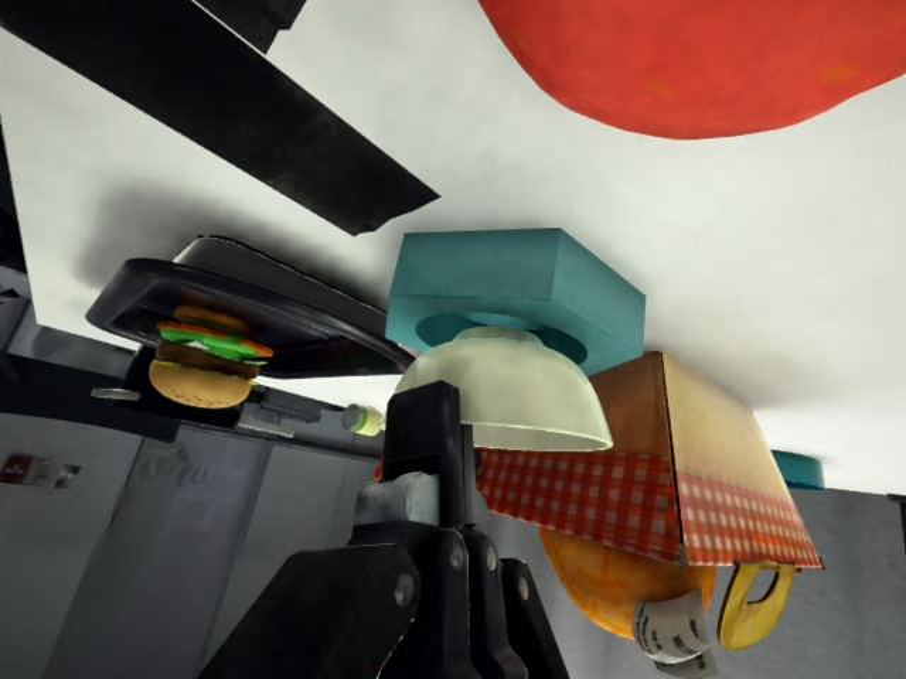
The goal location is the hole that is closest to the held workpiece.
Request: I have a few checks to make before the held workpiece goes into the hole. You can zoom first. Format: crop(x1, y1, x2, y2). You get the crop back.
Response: crop(260, 160, 680, 580)
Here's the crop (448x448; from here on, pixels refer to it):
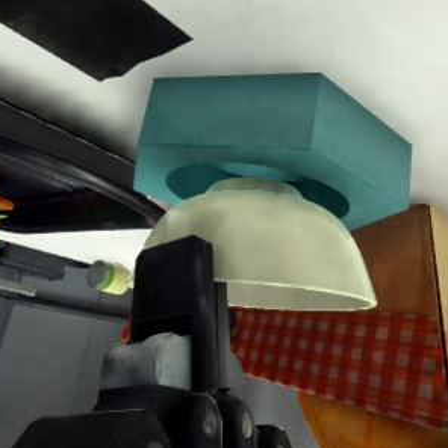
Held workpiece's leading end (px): (253, 192)
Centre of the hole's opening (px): (254, 198)
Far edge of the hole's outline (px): (251, 221)
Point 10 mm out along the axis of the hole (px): (251, 222)
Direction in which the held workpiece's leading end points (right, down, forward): [0.09, -0.95, 0.31]
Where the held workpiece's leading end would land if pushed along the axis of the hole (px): (255, 181)
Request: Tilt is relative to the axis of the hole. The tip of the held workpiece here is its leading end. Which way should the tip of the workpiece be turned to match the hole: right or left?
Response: Right
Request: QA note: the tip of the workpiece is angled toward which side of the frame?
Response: Left
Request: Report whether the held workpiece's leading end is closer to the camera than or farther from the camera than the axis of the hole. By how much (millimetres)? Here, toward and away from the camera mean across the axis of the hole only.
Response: 21.4 mm closer
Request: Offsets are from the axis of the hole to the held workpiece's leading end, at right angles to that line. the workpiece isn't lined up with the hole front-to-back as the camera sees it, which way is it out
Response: forward, toward the camera
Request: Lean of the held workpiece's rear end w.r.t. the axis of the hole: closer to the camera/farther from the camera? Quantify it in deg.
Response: 0°
